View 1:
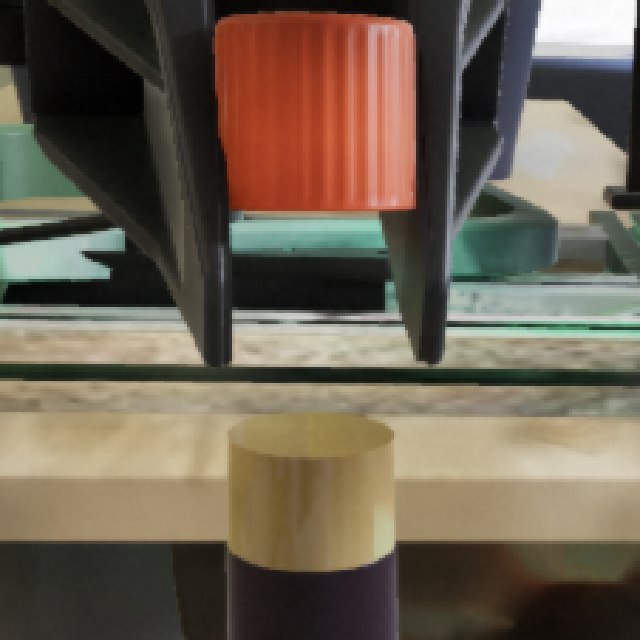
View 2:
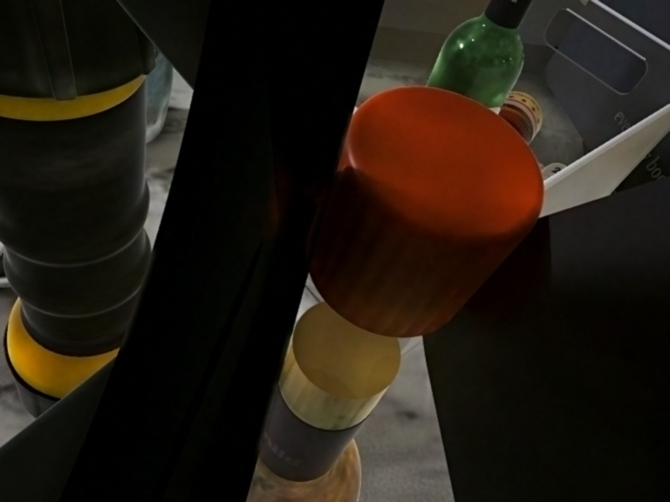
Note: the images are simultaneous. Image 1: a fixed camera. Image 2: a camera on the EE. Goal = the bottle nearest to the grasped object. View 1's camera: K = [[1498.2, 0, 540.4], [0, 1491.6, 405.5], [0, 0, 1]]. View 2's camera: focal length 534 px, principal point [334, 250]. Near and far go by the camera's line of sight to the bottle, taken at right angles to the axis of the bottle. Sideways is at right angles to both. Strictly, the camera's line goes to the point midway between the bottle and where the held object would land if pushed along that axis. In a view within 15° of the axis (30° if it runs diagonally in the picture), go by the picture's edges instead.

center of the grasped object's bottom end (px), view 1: [318, 207]
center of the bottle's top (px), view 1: [311, 433]
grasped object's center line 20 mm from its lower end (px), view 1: [315, 37]
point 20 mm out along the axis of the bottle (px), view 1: [310, 273]
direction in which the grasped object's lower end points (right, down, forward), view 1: [0.00, 0.98, 0.18]
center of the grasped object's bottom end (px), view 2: [387, 261]
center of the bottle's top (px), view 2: [347, 345]
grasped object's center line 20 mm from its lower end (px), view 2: [444, 165]
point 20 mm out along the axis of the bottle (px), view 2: [380, 283]
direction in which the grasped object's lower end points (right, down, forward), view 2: [-0.23, 0.54, 0.81]
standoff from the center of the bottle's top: 27.7 mm
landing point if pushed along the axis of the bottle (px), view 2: [339, 354]
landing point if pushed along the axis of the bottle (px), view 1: [319, 428]
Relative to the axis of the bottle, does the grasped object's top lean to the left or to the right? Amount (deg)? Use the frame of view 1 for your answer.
left, 1 degree
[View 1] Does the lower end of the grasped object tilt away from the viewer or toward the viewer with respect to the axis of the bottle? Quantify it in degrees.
toward, 5 degrees
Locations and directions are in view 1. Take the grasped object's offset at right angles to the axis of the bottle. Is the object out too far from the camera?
Yes
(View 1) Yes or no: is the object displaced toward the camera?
No
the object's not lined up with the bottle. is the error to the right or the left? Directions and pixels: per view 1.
to the right
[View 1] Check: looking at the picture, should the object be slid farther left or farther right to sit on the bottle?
Farther left
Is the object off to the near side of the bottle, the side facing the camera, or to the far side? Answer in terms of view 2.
near
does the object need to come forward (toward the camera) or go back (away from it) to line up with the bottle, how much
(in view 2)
back, 2.3 mm
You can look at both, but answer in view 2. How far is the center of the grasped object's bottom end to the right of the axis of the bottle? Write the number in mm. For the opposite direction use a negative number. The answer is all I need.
-0.5
